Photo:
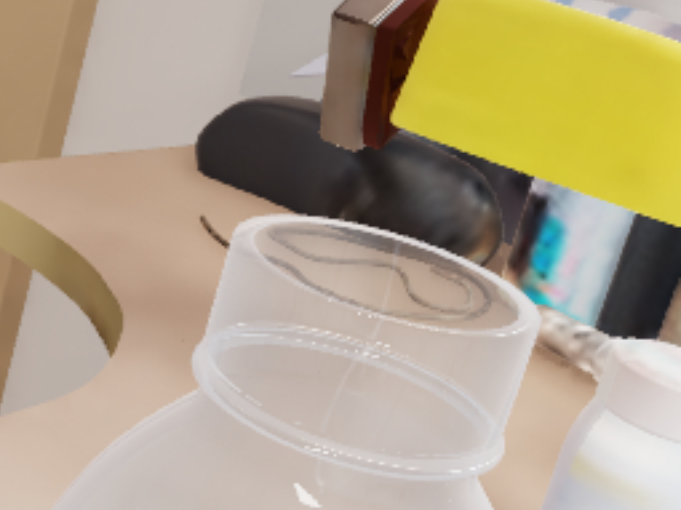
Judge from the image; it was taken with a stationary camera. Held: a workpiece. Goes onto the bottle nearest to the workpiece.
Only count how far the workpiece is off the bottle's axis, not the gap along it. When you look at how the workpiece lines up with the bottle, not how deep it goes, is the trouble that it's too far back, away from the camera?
No
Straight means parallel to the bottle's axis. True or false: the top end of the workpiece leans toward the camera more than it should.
False
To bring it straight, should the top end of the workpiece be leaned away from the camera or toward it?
Lean it 11 degrees toward the camera.
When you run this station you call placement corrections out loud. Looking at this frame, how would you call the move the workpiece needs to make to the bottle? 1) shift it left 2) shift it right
1
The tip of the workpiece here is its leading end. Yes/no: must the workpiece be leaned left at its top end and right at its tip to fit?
yes
